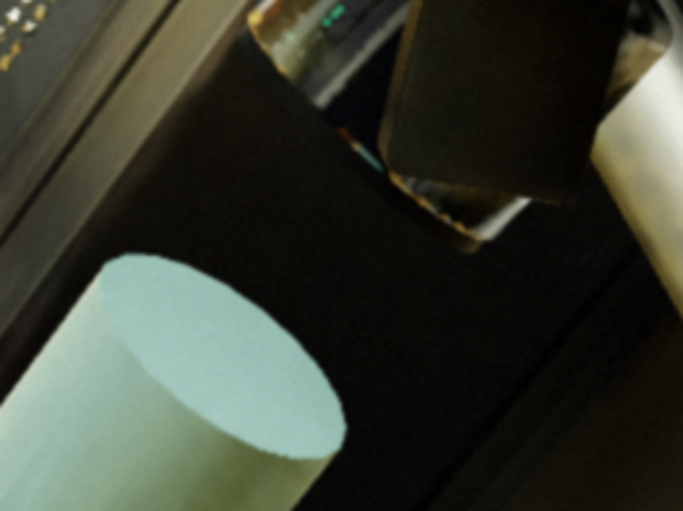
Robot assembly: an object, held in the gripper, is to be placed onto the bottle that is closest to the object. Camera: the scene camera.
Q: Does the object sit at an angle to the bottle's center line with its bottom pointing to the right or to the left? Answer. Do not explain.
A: left
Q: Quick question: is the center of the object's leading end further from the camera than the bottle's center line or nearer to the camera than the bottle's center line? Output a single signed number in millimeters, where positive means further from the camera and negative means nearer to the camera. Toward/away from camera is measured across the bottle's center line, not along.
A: 29
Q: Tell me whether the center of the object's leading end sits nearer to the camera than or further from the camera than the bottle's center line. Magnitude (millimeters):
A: further, 29 mm
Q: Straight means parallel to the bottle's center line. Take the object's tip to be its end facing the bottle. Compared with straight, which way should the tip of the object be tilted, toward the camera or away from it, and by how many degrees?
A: Away from the camera, 10°
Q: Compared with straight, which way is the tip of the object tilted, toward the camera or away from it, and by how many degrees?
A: Toward the camera, 10°
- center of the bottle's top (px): (225, 353)
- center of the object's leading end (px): (355, 143)
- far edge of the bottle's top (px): (260, 307)
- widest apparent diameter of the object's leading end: 320 px
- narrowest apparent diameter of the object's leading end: 55 px
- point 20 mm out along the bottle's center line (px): (331, 216)
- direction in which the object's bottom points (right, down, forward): [-0.66, 0.70, 0.27]
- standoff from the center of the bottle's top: 18 mm
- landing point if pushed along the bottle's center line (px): (266, 259)
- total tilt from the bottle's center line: 11 deg
